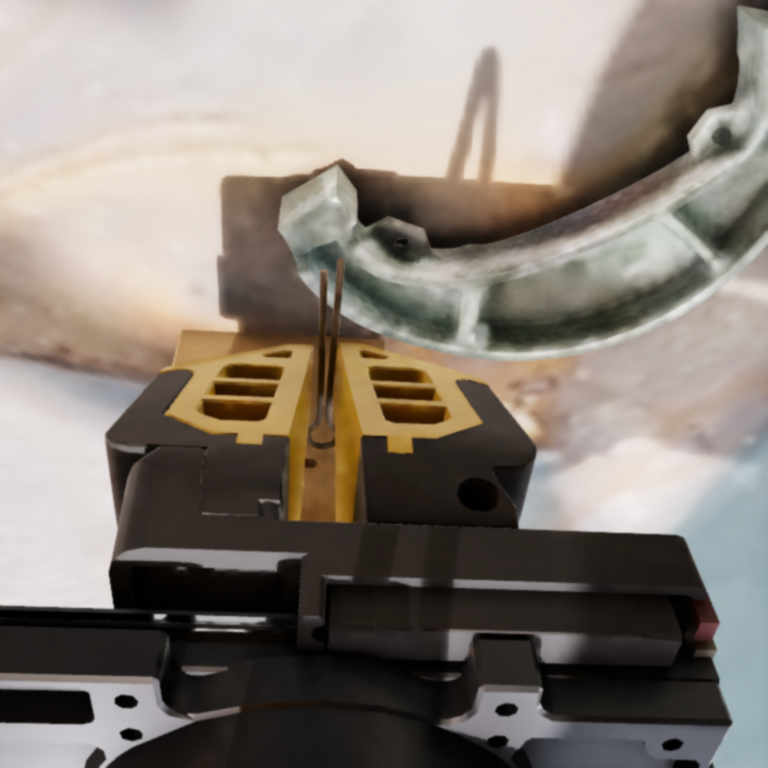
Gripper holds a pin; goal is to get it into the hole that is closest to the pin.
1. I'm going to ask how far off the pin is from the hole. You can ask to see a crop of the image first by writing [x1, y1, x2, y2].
[240, 350, 390, 500]
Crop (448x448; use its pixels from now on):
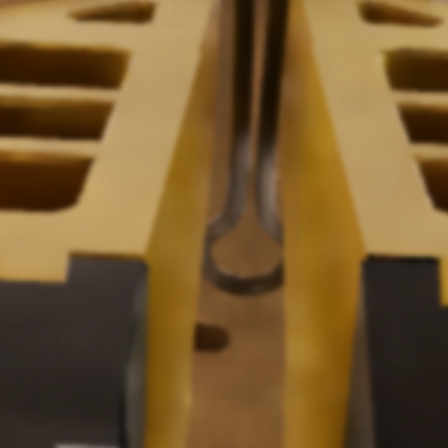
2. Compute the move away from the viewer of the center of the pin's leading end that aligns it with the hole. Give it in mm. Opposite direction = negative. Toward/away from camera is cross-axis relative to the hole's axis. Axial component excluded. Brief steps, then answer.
Leading end at (245, 294), hole at (165, 335)
Gap along the axis ≈ 4.6 mm
Pushed straight in, it lands at (242, 337)
Its miss has a component of 0.7 px away from the viewer
Scale that way ≈ 9.14 px/mm
Offset = 0.7 / 9.14 = 0.1 mm
Answer: -0.1
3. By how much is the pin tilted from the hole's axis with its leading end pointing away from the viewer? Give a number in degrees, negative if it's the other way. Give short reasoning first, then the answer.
Leading end at (245, 294)
20 mm back along its center line: (256, 84)
If it were straight, that would be at (255, 89)
The difference has a component of 4.9 px away from the viewer
At about 8.84 px/mm, that's 4.9 / 8.84 = 0.6 mm
Its back end leans asin(0.6 / 20) = 2° that way, so its leading end points toward the viewer
Answer: -2
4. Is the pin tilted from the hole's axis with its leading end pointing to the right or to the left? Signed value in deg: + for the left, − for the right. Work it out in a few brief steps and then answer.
Leading end at (245, 294)
20 mm back along its center line: (256, 84)
If it were straight, that would be at (255, 89)
The difference has a component of 0.4 px to the right
At about 14.08 px/mm, that's 0.4 / 14.08 = 0.0 mm
Its back end leans asin(0.0 / 20) = 0° that way
Answer: 0
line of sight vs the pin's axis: 48°
